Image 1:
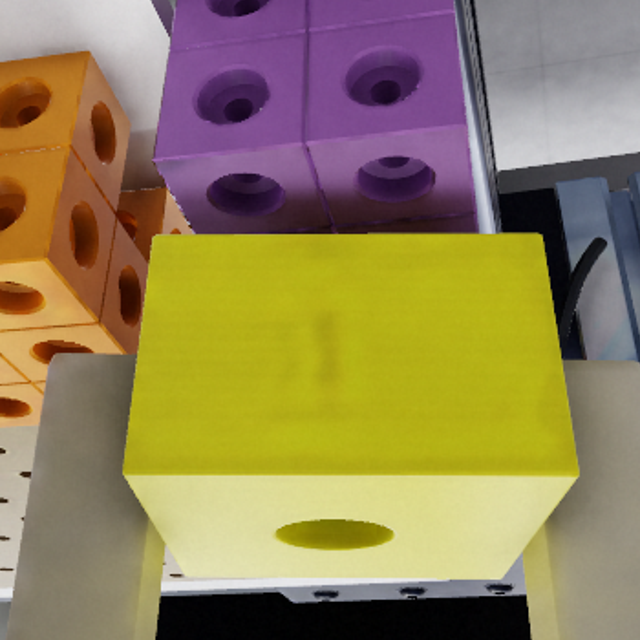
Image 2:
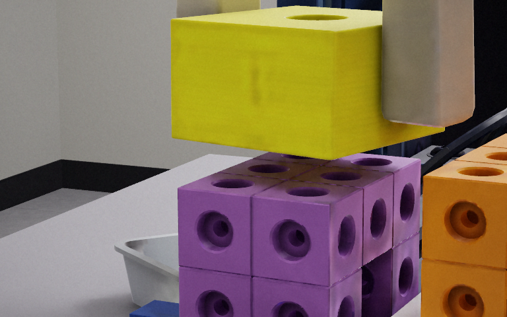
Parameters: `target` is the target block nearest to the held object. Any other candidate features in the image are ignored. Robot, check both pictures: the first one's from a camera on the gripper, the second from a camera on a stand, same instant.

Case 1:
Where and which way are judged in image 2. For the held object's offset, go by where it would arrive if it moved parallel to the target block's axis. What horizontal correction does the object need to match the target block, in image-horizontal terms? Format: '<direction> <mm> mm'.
left 1 mm

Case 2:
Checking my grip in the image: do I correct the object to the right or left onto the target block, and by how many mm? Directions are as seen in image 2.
Left, 1 mm

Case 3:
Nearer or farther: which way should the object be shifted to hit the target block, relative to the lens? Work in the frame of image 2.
Nearer
